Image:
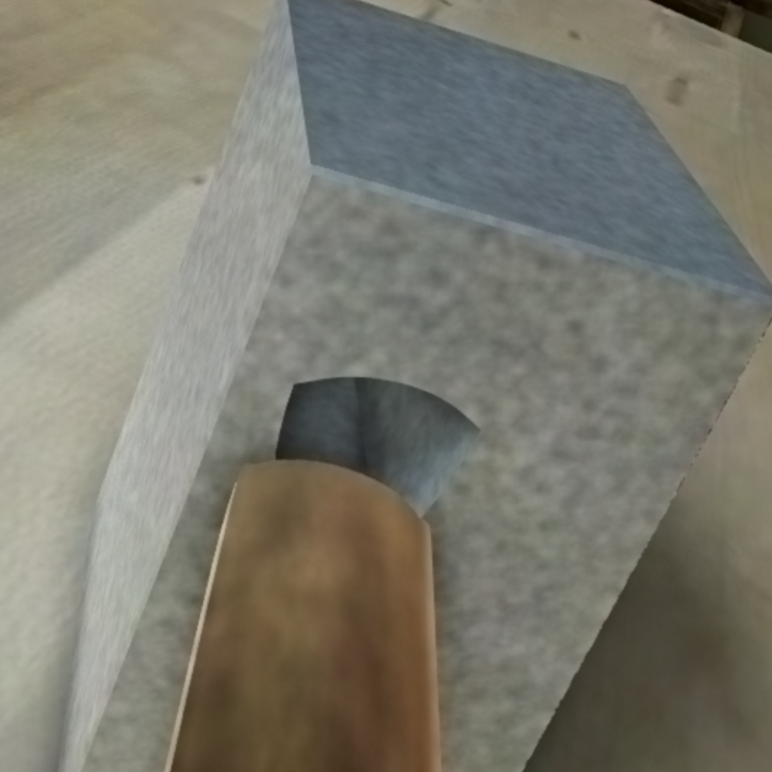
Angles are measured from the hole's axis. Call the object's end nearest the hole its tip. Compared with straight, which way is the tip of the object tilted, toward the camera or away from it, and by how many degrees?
Away from the camera, 2°
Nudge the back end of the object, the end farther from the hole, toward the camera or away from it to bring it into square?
Away from it
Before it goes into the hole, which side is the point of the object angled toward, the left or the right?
It's angled toward the right.
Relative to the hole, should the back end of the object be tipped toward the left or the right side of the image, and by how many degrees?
Toward the right side, 8 degrees
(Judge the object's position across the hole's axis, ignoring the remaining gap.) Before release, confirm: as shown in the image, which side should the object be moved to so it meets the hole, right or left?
Right
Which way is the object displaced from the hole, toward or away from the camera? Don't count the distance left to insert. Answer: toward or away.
toward
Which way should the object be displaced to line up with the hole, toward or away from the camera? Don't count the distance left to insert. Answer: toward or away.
away
